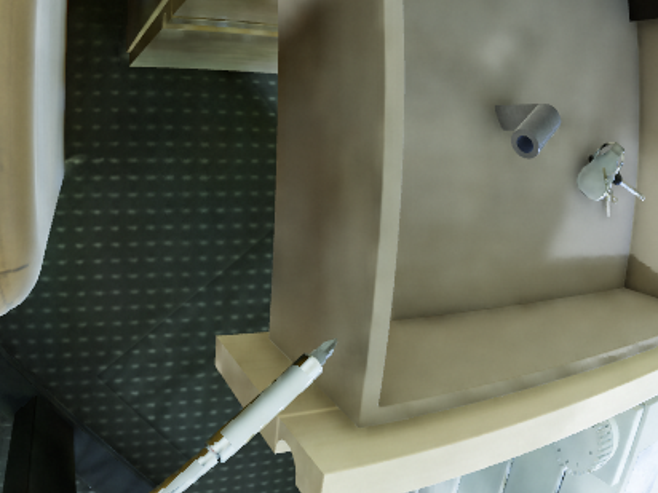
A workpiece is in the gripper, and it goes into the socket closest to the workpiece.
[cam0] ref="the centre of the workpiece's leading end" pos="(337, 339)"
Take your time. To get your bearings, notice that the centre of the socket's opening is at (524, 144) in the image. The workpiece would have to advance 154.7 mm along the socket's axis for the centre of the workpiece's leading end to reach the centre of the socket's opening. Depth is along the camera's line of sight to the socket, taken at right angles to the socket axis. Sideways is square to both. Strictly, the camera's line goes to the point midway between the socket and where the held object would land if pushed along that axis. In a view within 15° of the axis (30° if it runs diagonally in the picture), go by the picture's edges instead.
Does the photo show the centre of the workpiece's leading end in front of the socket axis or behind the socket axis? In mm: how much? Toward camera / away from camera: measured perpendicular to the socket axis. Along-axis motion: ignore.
2.0 mm in front
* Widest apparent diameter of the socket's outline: 19 px
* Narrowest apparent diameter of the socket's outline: 15 px
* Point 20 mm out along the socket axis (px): (509, 162)
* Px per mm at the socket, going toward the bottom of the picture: 1.9
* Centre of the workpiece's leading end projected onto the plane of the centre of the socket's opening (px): (526, 142)
